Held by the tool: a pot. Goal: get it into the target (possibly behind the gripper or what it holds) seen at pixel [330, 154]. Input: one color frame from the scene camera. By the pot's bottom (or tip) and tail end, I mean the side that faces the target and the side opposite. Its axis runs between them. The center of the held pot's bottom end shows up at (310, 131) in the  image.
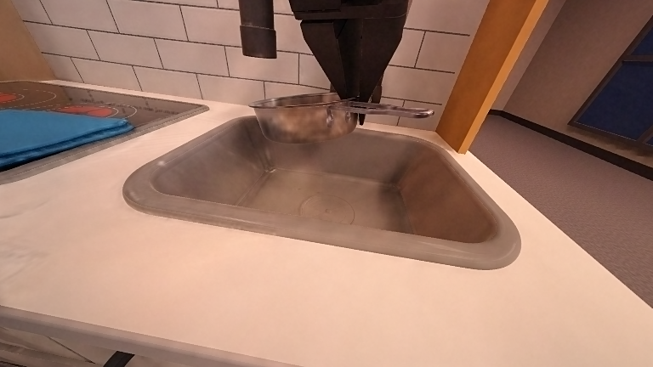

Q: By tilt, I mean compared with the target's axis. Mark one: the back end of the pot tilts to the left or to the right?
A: left
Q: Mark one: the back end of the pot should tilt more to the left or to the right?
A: right
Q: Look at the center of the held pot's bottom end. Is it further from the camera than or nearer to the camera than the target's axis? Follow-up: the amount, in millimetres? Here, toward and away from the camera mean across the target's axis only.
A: 26 mm further
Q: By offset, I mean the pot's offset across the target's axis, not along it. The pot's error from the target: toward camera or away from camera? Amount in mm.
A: Away from camera, 26 mm.
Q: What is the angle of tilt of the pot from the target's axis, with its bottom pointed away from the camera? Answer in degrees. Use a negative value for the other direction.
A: -5
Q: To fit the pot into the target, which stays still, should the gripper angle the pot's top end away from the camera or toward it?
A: Angle the top end 5 degrees toward the camera.
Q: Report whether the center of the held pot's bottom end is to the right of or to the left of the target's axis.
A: Left
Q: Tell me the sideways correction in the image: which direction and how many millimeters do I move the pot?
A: Right, 19 mm
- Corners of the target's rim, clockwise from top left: (117, 186), (249, 114), (430, 139), (531, 254)
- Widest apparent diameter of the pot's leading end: 90 px
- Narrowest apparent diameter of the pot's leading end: 22 px
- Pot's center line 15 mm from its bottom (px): (308, 115)
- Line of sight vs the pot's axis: 77°
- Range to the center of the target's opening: 17.5 cm
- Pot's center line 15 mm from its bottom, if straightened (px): (311, 115)
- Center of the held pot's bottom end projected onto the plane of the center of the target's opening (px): (310, 141)
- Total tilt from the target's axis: 11°
